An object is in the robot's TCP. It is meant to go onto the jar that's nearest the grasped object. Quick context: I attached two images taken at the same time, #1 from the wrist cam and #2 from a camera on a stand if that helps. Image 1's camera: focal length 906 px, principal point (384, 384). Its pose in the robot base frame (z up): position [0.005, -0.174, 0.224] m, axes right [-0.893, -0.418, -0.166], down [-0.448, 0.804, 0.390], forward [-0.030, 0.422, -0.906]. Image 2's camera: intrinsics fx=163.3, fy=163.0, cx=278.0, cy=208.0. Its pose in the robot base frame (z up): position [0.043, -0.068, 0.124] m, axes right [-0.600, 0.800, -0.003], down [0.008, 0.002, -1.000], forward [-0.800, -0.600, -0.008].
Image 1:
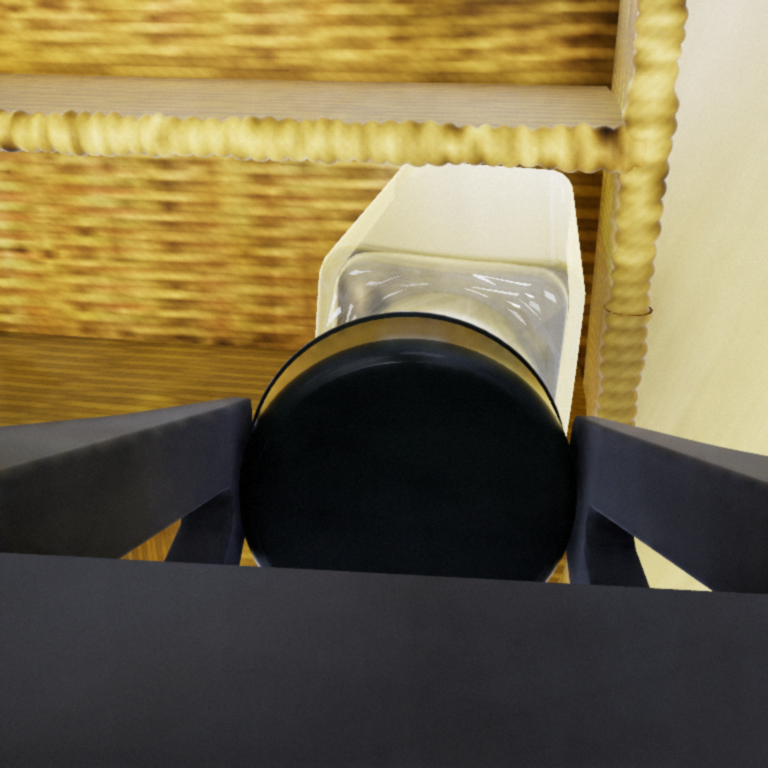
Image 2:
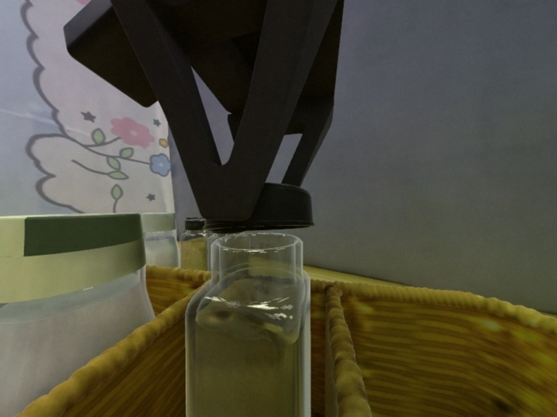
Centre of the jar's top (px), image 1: (425, 437)
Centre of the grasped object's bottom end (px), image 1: (406, 463)
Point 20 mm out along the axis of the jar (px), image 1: (405, 510)
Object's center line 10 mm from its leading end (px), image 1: (407, 496)
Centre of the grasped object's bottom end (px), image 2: (260, 228)
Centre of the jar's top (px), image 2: (258, 239)
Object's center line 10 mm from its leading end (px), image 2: (260, 205)
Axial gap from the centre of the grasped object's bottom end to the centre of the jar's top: 4.8 mm
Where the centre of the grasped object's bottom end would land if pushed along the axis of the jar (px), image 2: (260, 240)
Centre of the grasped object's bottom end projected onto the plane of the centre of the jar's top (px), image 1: (411, 447)

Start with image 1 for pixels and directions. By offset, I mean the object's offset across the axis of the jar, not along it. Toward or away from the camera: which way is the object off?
Away from the camera

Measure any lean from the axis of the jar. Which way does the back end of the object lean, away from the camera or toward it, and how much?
Toward the camera, 6 degrees.

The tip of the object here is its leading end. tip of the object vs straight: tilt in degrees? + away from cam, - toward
+6°

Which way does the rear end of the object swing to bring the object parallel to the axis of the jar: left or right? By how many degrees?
8° left

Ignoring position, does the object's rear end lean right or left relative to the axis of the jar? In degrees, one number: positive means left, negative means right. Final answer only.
-8
